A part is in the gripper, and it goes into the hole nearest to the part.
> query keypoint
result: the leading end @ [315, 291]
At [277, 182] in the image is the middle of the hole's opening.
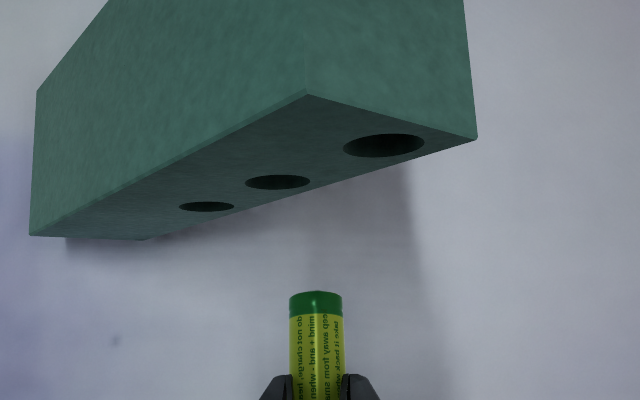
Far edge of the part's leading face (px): [314, 298]
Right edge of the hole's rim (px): [310, 181]
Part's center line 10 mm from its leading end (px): [316, 345]
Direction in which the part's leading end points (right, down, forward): [-0.03, -0.91, 0.42]
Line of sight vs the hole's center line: 76.9°
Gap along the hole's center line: 21.8 mm
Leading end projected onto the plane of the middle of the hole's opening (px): [310, 180]
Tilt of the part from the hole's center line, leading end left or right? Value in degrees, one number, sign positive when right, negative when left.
+1.6
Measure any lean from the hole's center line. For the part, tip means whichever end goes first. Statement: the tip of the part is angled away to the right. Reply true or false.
true
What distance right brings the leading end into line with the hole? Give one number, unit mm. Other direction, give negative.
-6.5
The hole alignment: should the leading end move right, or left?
Left
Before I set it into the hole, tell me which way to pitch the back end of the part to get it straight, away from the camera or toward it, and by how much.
Away from the camera by 13.7°
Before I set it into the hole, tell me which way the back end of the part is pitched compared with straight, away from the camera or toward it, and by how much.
Toward the camera by 13.7°
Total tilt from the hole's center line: 13.8°
